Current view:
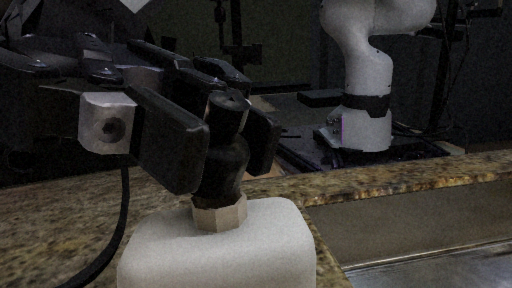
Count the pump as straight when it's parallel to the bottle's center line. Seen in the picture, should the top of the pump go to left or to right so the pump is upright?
left
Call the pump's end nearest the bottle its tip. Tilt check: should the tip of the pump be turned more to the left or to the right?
right
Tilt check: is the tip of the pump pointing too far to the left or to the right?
left
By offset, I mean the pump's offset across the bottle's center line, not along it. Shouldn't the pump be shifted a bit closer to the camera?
Yes
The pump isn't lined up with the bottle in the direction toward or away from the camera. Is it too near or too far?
Too far
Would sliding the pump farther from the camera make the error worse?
Yes
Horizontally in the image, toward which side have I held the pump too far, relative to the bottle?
The left.
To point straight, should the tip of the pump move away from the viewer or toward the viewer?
toward
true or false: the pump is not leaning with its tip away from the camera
false
